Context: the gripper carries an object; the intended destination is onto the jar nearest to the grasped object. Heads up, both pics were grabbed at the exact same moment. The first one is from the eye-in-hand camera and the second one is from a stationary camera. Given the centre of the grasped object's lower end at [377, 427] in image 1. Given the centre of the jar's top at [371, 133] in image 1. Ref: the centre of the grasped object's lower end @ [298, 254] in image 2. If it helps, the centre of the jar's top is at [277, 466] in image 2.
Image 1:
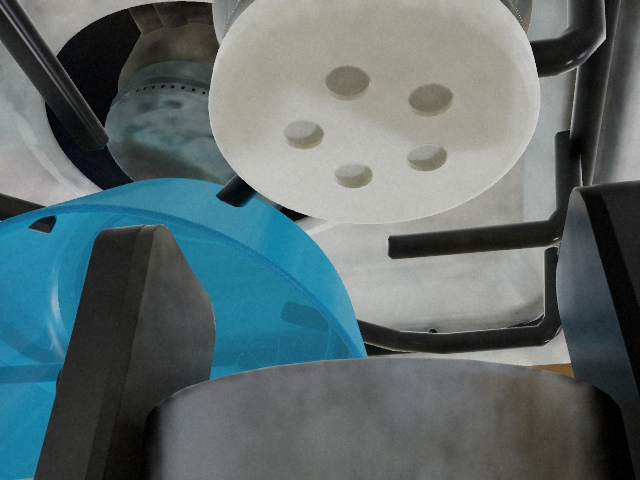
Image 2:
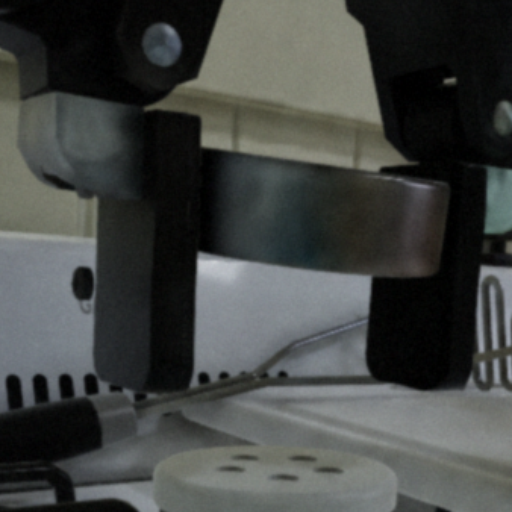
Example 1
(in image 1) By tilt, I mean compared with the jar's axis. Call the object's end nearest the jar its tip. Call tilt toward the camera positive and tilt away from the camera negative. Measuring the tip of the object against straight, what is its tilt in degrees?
+7°
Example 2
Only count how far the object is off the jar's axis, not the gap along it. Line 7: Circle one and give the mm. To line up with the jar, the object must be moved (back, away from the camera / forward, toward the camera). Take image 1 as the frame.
Forward, toward the camera, 4.5 mm
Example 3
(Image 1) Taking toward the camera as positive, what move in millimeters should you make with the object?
4.5 mm
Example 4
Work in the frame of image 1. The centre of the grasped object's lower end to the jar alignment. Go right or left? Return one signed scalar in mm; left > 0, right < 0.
-0.1
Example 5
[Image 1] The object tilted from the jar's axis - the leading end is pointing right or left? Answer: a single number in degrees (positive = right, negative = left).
-1
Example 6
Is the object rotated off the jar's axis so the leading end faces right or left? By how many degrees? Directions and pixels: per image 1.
Left, 1°
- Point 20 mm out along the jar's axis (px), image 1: [375, 275]
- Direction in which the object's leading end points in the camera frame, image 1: [0.00, -0.88, 0.47]
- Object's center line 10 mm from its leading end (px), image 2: [306, 189]
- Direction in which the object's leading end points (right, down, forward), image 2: [-0.14, 0.97, 0.22]
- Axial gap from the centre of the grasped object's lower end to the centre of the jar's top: 34.4 mm
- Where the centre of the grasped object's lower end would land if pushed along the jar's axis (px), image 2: [288, 472]
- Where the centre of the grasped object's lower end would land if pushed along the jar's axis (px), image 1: [371, 158]
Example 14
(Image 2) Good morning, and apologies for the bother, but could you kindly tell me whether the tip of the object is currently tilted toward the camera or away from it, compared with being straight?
Away
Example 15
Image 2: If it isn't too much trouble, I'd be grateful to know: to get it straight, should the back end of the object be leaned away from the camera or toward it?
Away
